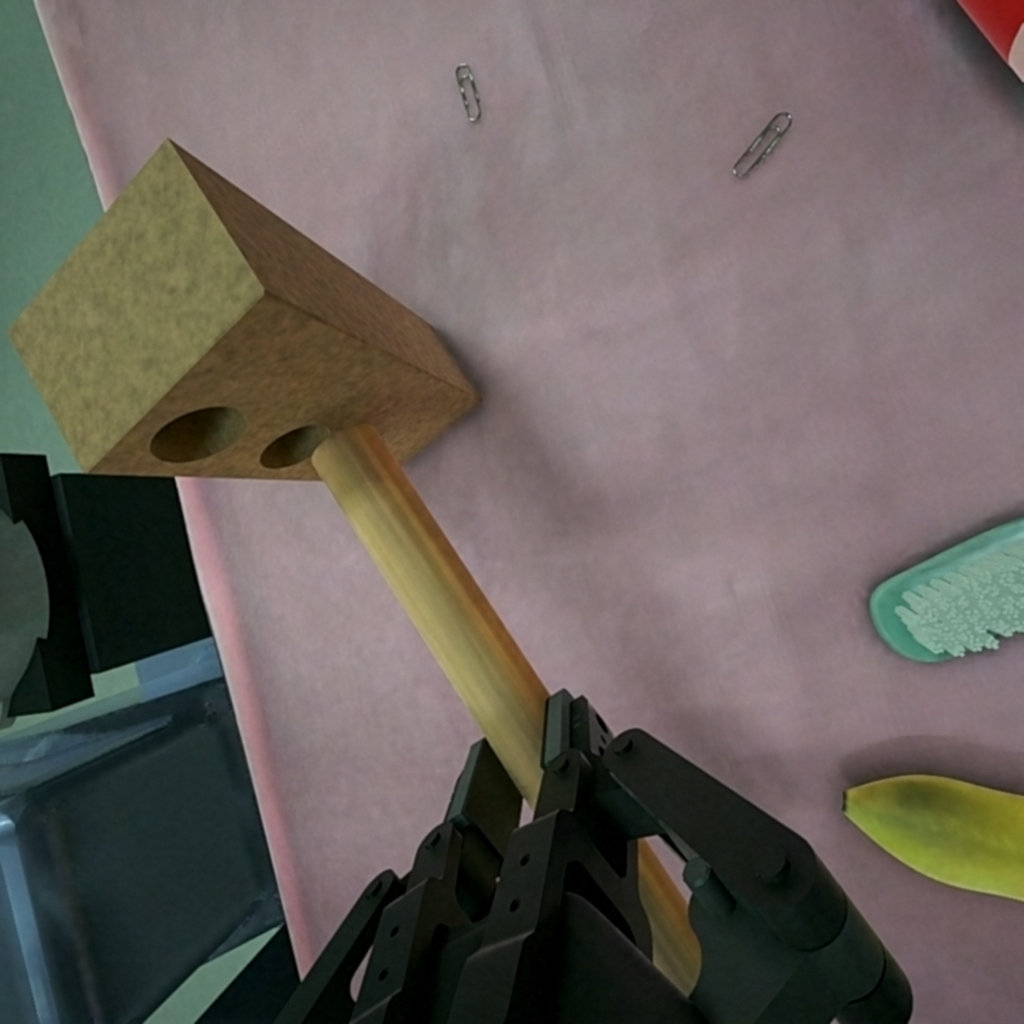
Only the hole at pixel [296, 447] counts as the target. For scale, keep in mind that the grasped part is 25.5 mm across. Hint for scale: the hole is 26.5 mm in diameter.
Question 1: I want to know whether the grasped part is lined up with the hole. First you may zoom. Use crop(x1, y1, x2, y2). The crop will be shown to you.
crop(180, 320, 510, 650)
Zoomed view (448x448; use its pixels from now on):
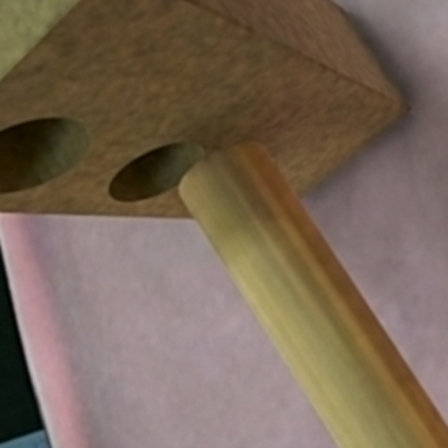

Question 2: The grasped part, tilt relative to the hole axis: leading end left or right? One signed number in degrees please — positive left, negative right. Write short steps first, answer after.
Leading end at (221, 168)
50 mm back along its center line: (321, 324)
If it were straight, that would be at (320, 325)
The difference has a component of 1.9 px right
At about 3.95 px/mm, that's 1.9 / 3.95 = 0.5 mm
Its back end leans asin(0.5 / 50) = 1° that way, so its leading end points left
=> 1

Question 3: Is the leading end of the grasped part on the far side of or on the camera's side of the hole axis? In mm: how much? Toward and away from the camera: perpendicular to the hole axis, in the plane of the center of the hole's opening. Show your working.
Leading end at (221, 168), hole at (157, 172)
Gap along the axis ≈ 8.5 mm
Pushed straight in, it lands at (205, 143)
Its miss has a component of 4.0 px towards the camera
Scale that way ≈ 1.67 px/mm
Offset = 4.0 / 1.67 = 2.4 mm
=> Camera's side, 2.4 mm

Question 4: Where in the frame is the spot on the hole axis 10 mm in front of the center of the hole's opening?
(176, 203)

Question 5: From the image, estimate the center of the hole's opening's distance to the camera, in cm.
20.7 cm

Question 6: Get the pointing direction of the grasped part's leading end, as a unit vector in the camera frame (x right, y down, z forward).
[-0.56, -0.82, 0.12]
